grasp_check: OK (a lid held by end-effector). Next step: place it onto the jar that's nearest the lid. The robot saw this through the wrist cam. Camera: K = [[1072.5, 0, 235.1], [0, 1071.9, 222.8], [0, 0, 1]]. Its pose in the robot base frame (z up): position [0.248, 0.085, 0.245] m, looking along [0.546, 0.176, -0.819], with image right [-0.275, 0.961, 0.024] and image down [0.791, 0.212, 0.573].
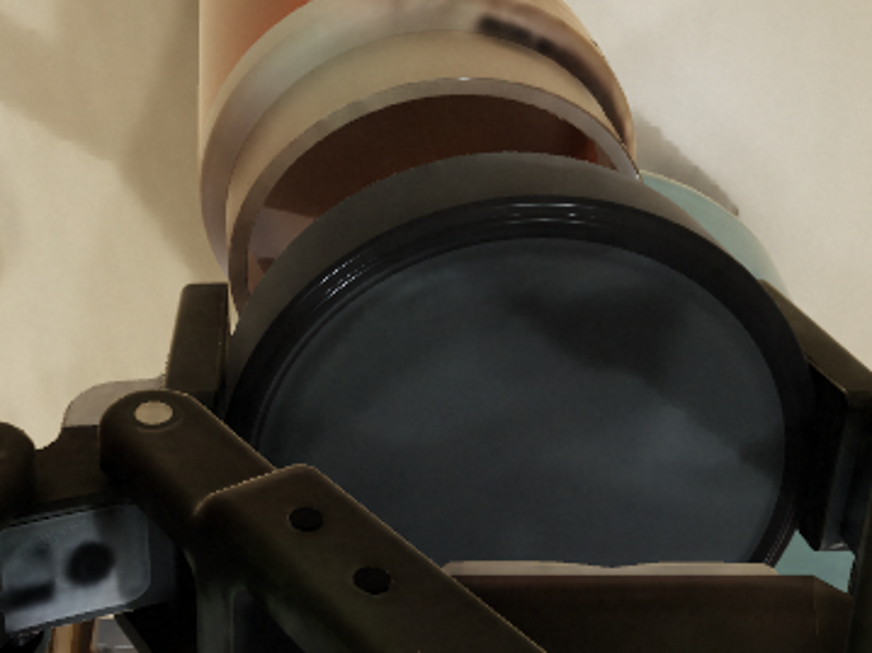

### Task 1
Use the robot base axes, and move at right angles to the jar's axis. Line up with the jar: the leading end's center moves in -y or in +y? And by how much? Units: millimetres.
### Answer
-y, 3 mm
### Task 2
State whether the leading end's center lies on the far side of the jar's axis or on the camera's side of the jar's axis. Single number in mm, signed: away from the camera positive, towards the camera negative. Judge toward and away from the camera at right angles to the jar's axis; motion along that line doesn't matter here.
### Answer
4
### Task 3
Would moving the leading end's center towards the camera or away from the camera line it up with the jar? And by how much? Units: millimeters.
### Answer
towards, 4 mm
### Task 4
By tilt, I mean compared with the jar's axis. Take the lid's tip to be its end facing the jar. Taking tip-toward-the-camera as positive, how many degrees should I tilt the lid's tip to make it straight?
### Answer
15 degrees
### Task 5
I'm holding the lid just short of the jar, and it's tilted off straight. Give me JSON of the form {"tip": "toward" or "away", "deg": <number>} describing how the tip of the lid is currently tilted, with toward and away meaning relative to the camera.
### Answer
{"tip": "away", "deg": 15}
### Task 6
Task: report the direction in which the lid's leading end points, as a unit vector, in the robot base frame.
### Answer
[0.23, 0.11, -0.97]
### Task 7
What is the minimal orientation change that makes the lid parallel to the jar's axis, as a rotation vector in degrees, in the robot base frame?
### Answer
[-6, 13, 0]
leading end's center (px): (487, 408)
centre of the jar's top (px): (437, 264)
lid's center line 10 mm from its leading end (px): (503, 447)
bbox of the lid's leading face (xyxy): [219, 150, 760, 624]
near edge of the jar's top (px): (384, 87)
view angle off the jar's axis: 39 deg
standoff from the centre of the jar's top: 28 mm
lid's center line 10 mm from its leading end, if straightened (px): (504, 463)
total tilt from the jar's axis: 15 deg
